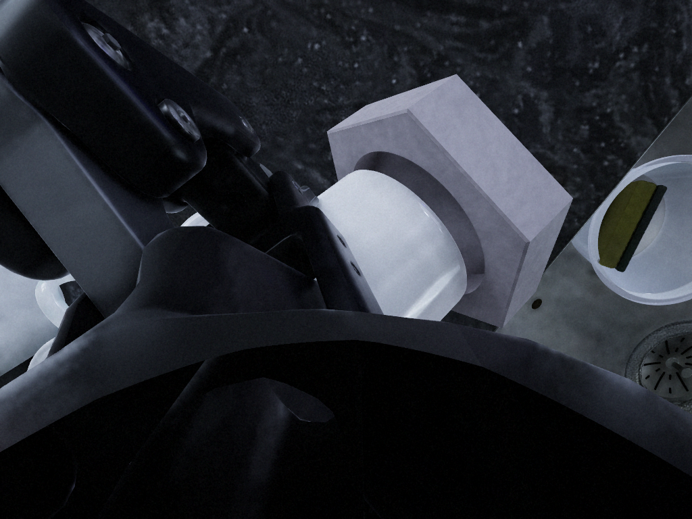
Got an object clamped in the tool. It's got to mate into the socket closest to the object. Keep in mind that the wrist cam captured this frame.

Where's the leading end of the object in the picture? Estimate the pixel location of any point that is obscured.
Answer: [403, 236]
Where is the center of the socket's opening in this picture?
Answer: [411, 228]
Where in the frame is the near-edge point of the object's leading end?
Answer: [435, 209]
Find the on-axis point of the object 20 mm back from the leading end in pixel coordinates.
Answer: [367, 267]
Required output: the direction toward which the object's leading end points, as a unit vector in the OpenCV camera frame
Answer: [0.73, -0.62, 0.28]
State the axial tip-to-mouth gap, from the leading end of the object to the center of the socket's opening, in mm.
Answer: 4 mm
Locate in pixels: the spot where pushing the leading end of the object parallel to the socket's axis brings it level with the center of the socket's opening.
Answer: [410, 230]
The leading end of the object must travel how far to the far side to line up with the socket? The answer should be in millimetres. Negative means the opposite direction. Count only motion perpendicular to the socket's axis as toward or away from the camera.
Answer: -2
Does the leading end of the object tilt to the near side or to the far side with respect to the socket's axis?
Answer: Near side
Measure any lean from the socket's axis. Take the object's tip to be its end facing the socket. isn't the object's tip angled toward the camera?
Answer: yes
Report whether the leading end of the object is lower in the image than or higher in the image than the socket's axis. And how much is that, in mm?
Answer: 0 mm
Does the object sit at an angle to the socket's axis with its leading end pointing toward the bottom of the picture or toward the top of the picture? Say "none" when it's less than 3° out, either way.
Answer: none
